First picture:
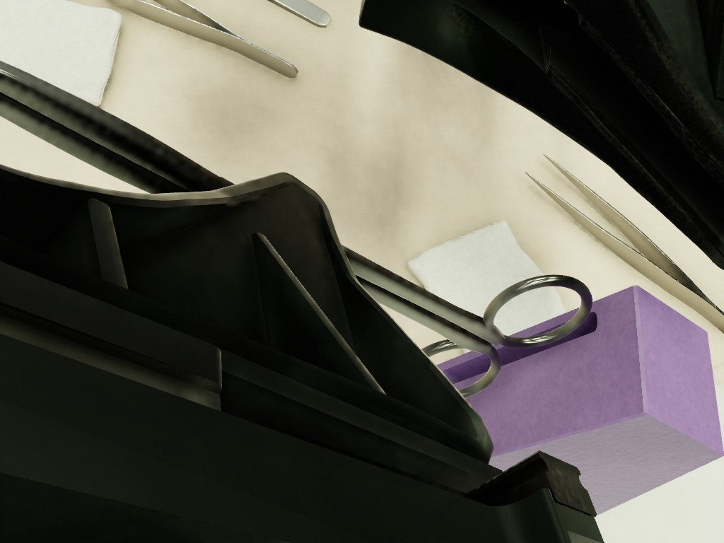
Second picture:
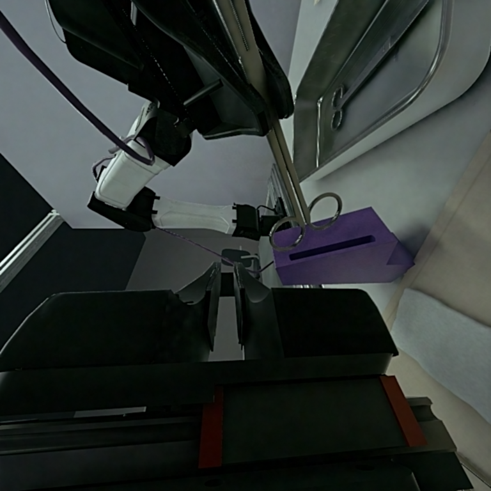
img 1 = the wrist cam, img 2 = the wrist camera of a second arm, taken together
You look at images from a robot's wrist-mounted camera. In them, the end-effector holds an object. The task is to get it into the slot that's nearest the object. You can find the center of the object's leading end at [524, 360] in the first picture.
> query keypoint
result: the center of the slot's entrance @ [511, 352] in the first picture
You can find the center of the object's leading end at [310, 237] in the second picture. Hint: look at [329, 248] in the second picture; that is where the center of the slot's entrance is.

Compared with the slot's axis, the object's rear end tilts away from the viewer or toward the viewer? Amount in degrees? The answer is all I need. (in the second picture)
away, 4°
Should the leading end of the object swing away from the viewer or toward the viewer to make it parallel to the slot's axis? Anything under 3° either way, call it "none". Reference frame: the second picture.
away
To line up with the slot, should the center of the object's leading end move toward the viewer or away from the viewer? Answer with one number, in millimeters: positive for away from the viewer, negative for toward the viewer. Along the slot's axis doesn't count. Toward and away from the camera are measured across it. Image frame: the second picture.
-5.8
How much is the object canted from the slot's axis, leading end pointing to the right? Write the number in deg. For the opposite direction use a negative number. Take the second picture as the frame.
9
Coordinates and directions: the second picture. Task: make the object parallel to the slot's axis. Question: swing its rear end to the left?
no
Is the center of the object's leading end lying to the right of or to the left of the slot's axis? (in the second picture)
left
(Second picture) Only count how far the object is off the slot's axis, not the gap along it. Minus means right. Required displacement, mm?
-13.4 mm
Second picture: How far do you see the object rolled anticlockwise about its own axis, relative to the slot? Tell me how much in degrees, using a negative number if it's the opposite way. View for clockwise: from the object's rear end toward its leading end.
18
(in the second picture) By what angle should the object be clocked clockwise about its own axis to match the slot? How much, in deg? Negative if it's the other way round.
18
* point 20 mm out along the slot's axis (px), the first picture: [464, 327]
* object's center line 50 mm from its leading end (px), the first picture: [406, 298]
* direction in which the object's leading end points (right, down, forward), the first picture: [0.69, 0.36, 0.63]
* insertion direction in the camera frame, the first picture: [0.77, 0.41, 0.49]
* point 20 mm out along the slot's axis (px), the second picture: [330, 231]
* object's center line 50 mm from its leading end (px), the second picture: [291, 182]
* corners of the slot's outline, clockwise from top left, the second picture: [288, 254], [372, 234], [377, 241], [290, 261]
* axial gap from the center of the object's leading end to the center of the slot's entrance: 7.5 mm
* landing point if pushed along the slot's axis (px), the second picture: [310, 242]
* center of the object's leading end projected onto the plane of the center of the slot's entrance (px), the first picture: [542, 369]
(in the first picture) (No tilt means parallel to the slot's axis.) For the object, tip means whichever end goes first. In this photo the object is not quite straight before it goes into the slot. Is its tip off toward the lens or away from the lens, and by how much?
Away from the lens, 10°
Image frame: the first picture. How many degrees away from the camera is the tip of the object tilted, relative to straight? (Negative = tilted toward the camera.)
10°
